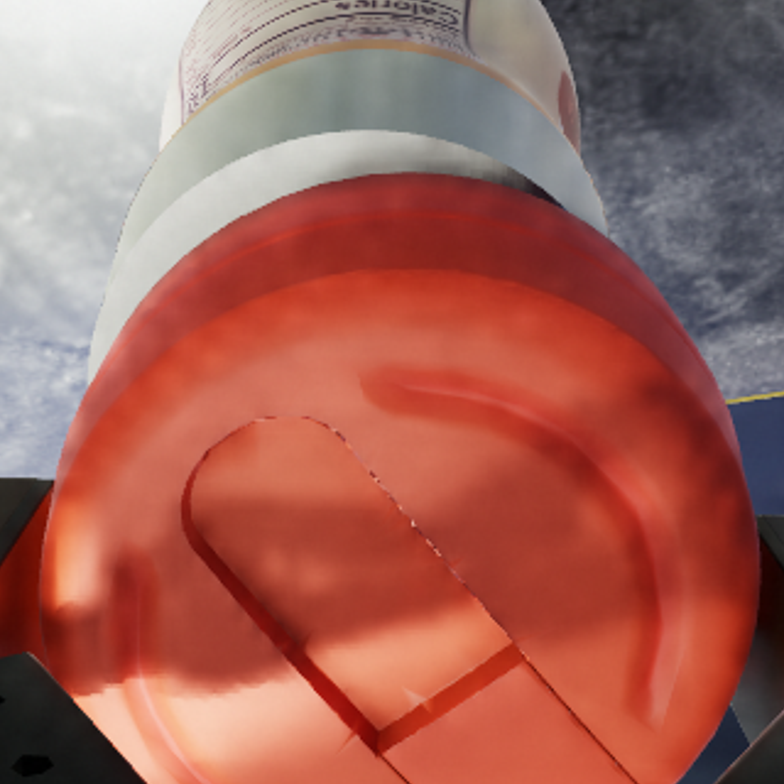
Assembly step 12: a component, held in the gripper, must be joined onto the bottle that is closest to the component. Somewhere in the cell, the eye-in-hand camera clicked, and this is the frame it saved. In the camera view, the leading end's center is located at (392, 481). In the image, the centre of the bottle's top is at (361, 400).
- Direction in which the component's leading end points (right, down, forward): [0.03, -0.39, 0.92]
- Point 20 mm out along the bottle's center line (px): (355, 488)
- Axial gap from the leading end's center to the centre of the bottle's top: 8.7 mm
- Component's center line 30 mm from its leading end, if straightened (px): (388, 640)
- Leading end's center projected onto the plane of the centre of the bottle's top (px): (393, 444)
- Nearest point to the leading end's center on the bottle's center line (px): (359, 436)

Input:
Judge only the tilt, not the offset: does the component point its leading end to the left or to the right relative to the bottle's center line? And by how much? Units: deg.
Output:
Left, 0.8°

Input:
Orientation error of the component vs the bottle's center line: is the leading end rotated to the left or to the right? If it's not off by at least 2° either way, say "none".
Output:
none

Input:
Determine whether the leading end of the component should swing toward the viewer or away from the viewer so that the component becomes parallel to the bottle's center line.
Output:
Toward

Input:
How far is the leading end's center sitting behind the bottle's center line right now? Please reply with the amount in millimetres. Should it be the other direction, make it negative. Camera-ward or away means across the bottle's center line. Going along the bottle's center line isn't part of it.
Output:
+5.8

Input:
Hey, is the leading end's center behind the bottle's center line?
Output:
Yes
